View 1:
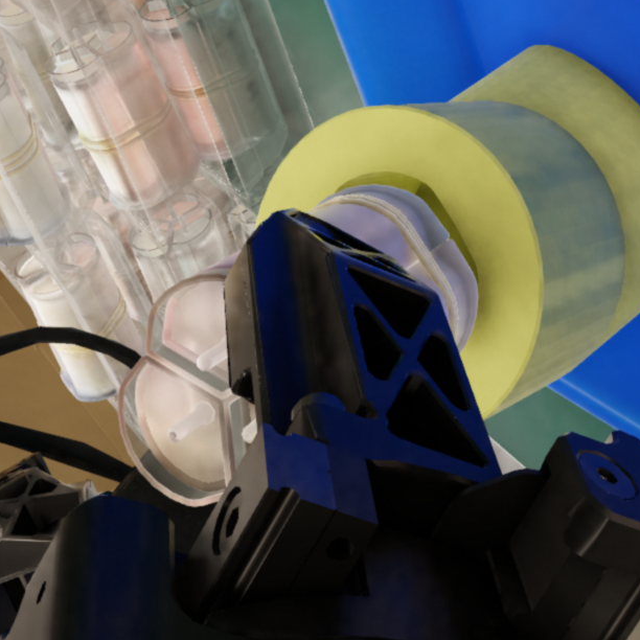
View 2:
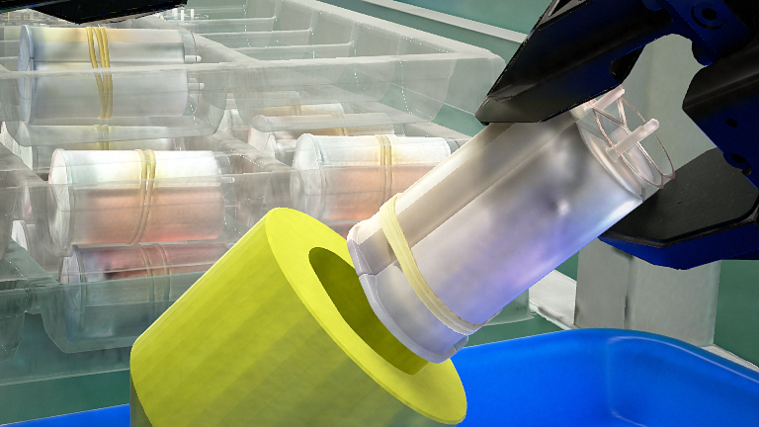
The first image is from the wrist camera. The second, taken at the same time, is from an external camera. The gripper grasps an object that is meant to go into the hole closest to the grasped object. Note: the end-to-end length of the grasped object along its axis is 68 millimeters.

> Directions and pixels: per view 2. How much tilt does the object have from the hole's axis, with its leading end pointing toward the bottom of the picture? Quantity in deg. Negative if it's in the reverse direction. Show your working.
Leading end at (406, 293)
50 mm back along its center line: (574, 164)
If it were straight, that would be at (568, 144)
The difference has a component of 18.6 px toward the bottom of the picture
At about 4.63 px/mm, that's 18.6 / 4.63 = 4.0 mm
Its rear end leans asin(4.0 / 50) = 5° that way, so its leading end points toward the top of the picture
Final answer: -5

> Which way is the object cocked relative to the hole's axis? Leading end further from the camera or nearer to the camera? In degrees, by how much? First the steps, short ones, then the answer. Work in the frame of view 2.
If it were straight, the object would be seen about 75° from end-on
It's seen about 65° from end-on
Its rear end leans 75 - 65 = 10° nearer to the camera, so its leading end points further from the camera
Final answer: further, 10°

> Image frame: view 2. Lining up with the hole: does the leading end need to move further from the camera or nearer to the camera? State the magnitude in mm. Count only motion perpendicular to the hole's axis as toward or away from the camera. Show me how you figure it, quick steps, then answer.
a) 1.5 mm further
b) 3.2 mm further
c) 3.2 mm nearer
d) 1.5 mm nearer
View 2: leading end at (406, 293), hole at (370, 311)
View 1: leading end at (379, 286), hole at (387, 273)
Let g be the gap along the axis, d the offset away from view 2's camera, and s the offset downward in view 2
s ≈ 2.6 mm
In view 2 it looks 8.7 mm out along the axis: 0.96 g + 0.28 d = 8.7
In view 1 it looks 2.0 mm across the axis (down is positive): -0.93 d - 0.36 s = 2.0
Solving: g = 10.0 mm, d = -3.2 mm
Final answer: b
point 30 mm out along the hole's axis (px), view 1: (301, 297)
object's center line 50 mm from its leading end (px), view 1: (264, 370)
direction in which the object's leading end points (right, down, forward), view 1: [0.31, -0.04, 0.95]
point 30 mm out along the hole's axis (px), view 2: (463, 224)
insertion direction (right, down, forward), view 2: [-0.71, 0.67, 0.23]
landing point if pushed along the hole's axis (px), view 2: (374, 322)
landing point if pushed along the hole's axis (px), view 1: (404, 279)
